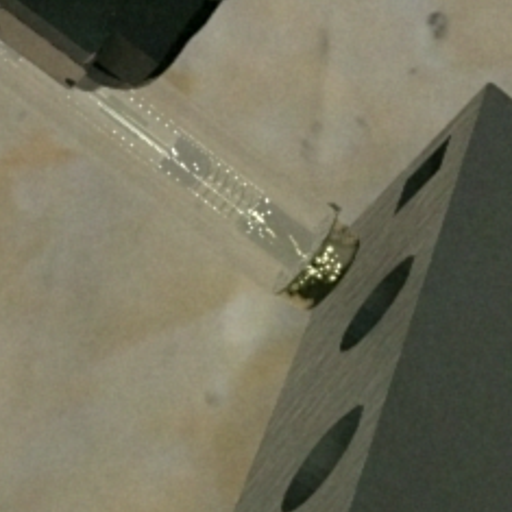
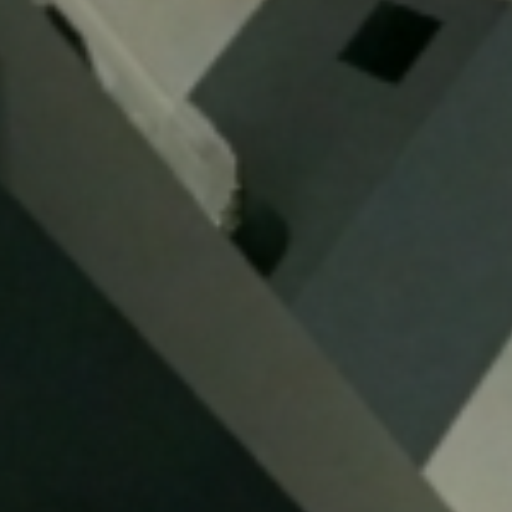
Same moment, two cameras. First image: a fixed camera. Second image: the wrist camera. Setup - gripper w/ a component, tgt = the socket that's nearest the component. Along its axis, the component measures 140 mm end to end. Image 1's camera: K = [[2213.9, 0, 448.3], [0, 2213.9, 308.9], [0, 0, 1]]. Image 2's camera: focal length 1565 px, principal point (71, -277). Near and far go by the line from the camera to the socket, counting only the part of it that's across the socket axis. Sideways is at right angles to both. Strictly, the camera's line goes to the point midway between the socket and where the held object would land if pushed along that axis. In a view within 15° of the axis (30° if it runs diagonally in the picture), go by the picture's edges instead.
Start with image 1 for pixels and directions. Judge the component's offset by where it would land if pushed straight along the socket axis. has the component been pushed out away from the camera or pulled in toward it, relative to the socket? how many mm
pushed out away from the camera, 1 mm
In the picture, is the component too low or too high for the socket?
It's too low in the picture.
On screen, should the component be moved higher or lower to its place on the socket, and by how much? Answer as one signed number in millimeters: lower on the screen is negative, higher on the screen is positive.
+1 mm
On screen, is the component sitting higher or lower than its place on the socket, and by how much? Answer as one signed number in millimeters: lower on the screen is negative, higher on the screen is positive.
-1 mm
